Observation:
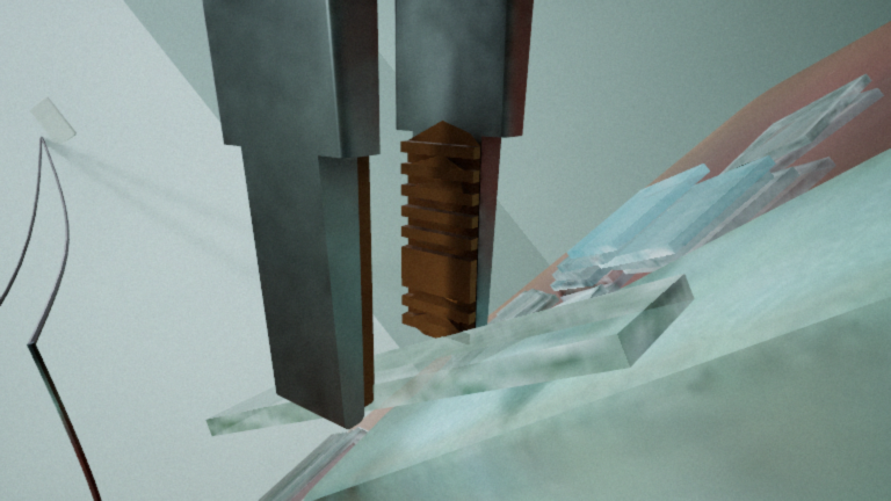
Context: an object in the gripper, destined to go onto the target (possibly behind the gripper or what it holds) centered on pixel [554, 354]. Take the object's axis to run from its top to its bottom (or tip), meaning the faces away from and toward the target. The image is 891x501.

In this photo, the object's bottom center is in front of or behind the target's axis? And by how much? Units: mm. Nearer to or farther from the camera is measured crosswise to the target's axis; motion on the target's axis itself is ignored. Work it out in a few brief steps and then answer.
Bottom at (401, 382), target at (554, 354)
Gap along the axis ≈ 16.1 mm
Pushed straight on, it lands at (458, 454)
Its miss has a component of 14.6 px toward the viewer
Scale that way ≈ 1.43 px/mm
Offset = 14.6 / 1.43 = 10.2 mm
Answer: in front, 10.2 mm
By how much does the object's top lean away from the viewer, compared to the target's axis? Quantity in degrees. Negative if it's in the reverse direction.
-1
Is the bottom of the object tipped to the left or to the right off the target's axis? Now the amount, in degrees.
left, 18°
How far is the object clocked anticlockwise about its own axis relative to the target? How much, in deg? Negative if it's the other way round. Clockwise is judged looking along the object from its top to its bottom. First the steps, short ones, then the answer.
Across its bottom, its midline runs from (349, 413) to (444, 356)
Matched to the target, that would run from (345, 414) to (448, 355)
So it's rolled about 6° anticlockwise
Answer: 6
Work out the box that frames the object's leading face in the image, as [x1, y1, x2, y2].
[212, 299, 694, 436]
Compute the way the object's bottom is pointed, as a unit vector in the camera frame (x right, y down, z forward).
[0.36, 0.93, -0.01]
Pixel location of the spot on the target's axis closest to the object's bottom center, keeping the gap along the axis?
(503, 291)
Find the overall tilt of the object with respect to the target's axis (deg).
18°
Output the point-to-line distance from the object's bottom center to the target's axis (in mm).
27.4 mm
